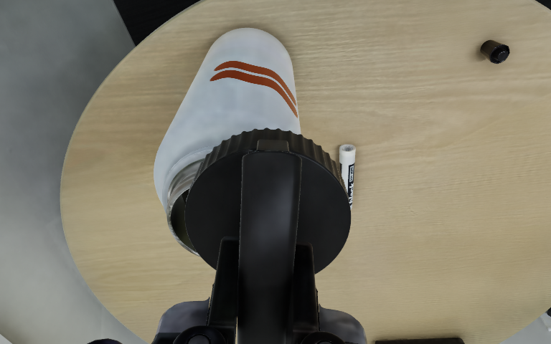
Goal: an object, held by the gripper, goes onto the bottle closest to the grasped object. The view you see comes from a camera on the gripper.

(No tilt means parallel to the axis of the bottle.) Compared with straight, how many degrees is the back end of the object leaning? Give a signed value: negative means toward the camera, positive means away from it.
-8°
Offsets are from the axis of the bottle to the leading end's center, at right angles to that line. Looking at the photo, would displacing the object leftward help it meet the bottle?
Yes
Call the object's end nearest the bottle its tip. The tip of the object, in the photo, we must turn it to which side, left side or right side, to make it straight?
left
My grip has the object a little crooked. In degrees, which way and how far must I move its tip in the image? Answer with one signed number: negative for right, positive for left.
2°
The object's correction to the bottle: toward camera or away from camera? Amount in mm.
Away from camera, 27 mm.
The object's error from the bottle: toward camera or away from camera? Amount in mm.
Toward camera, 27 mm.
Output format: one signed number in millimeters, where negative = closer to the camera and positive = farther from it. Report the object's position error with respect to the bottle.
-27
